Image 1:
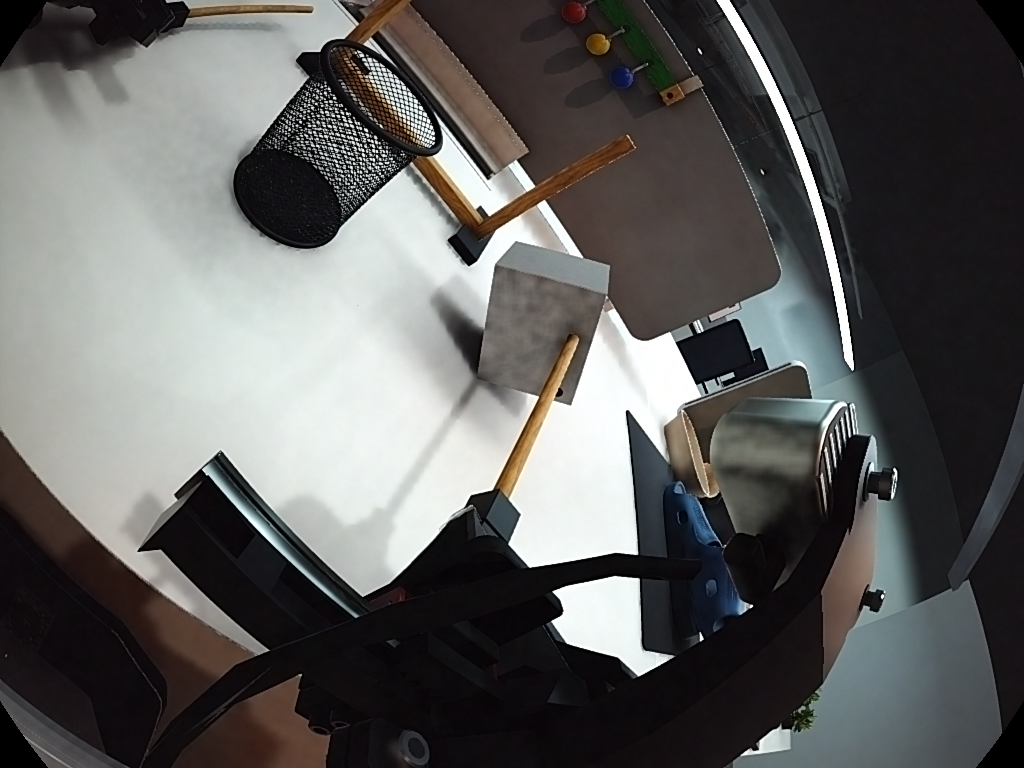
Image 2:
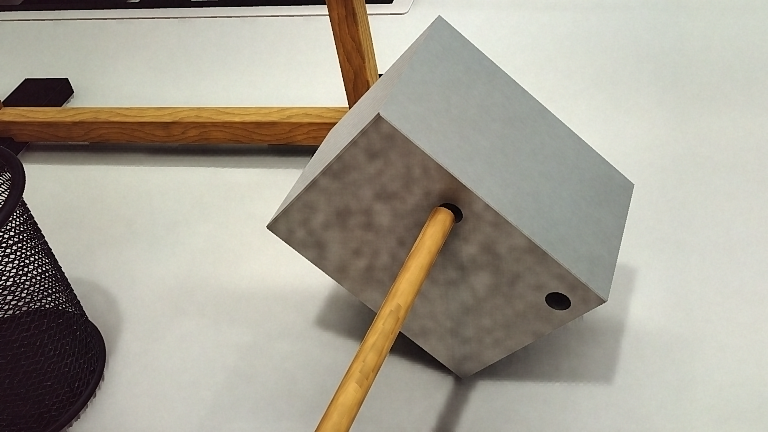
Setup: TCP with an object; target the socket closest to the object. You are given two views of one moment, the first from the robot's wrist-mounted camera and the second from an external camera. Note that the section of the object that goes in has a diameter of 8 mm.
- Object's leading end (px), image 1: (573, 338)
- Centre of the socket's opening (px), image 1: (573, 339)
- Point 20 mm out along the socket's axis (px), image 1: (569, 353)
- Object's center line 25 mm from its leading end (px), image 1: (566, 354)
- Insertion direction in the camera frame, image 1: [0.23, -0.56, 0.80]
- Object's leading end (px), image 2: (444, 213)
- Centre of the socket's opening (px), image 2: (449, 213)
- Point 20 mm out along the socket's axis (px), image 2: (431, 254)
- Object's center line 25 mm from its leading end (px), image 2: (416, 268)
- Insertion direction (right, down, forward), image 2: [0.34, -0.64, 0.69]
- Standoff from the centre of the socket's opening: 2 mm
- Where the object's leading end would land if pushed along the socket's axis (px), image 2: (446, 210)
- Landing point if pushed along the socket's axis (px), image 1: (573, 337)
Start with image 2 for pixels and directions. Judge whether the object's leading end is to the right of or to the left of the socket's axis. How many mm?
2 mm left
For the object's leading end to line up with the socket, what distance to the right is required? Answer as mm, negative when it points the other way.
2
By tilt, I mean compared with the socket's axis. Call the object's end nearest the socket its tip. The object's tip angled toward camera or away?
toward
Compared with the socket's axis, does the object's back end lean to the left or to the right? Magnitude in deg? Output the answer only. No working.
2 deg left
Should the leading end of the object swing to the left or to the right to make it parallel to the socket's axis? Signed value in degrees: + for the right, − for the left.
-2
